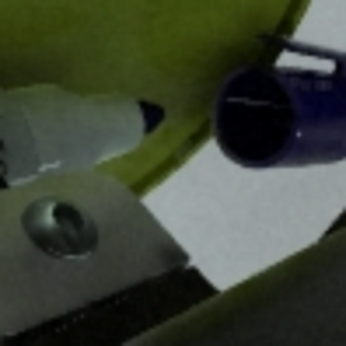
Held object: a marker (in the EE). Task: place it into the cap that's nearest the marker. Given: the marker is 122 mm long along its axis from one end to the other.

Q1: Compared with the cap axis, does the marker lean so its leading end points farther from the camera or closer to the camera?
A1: Closer
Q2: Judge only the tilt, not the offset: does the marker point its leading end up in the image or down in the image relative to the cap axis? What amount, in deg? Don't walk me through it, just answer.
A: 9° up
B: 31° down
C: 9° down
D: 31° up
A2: A
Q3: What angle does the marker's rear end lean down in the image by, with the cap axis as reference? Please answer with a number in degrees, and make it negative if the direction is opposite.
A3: 9
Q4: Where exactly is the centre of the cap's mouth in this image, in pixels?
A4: [252, 115]
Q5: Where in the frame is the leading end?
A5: [161, 113]
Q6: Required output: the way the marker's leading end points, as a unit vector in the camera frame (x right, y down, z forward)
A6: [0.67, -0.03, 0.74]
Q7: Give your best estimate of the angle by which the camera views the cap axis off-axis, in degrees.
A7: 31°
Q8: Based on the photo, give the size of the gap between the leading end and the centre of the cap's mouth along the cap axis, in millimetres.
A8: 23.0 mm
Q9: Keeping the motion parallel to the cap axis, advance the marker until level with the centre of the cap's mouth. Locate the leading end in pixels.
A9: [254, 115]
